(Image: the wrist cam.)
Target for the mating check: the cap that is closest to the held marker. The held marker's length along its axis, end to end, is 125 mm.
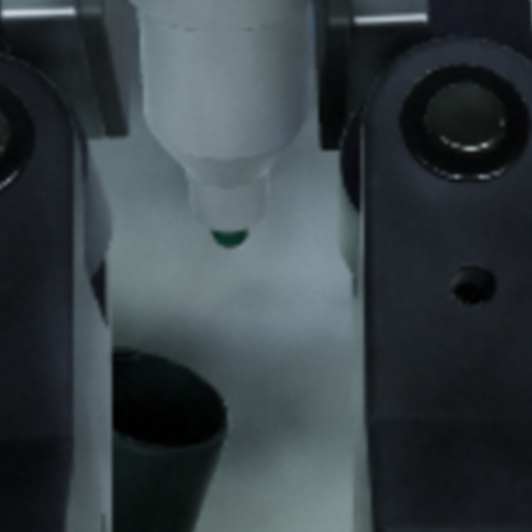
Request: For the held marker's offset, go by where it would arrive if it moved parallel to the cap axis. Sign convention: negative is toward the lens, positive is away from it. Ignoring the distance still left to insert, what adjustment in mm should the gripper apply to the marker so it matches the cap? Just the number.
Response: -2.6

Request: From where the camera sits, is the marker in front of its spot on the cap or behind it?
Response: behind

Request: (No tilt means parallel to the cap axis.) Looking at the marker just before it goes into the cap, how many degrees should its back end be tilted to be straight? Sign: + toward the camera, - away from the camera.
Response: -15.9°

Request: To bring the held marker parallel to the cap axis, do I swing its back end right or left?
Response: Right

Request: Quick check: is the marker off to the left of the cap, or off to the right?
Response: It's off to the right.

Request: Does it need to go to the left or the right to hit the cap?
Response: left
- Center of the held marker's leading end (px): [230, 242]
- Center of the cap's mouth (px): [150, 398]
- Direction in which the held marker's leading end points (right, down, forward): [0.00, 0.83, 0.56]
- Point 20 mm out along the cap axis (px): [209, 227]
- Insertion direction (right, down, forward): [-0.31, 0.89, 0.34]
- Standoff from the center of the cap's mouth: 17.9 mm
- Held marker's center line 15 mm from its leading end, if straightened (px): [277, 106]
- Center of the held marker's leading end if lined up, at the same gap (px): [203, 245]
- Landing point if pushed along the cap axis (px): [178, 392]
